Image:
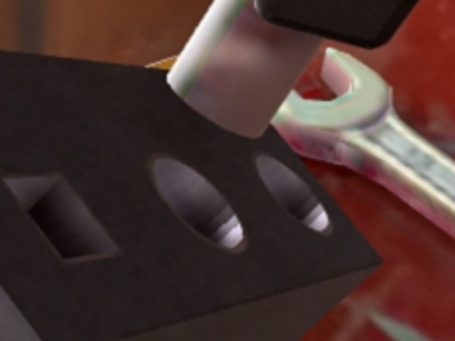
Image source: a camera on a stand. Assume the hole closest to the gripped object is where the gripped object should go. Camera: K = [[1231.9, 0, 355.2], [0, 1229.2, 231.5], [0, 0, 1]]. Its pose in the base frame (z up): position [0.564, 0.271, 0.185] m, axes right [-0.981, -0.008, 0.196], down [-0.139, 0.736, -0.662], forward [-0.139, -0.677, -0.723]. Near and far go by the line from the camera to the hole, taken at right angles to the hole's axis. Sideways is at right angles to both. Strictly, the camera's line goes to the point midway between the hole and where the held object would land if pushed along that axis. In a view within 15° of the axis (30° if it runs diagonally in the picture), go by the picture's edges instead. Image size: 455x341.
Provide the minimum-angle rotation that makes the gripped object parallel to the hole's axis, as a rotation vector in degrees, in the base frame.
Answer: [-4, -9, -6]

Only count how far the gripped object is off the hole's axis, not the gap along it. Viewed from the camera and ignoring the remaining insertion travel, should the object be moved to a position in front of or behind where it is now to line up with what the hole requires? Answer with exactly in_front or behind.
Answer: in_front

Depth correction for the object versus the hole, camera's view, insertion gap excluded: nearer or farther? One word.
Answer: nearer

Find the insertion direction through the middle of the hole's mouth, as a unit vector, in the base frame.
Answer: [0.56, 0.27, -0.78]

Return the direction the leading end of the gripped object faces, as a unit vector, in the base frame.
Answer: [0.40, 0.37, -0.84]

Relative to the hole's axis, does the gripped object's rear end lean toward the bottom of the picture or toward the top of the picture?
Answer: Up

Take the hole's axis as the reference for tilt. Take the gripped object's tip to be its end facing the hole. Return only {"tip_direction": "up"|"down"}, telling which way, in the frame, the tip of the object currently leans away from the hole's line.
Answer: {"tip_direction": "down"}
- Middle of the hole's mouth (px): [198, 202]
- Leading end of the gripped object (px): [214, 105]
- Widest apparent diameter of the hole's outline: 118 px
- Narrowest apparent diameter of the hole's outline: 44 px
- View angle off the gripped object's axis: 74°
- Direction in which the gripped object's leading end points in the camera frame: [-0.56, 0.77, 0.30]
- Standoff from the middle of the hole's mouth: 0.008 m
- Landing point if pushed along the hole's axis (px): [167, 152]
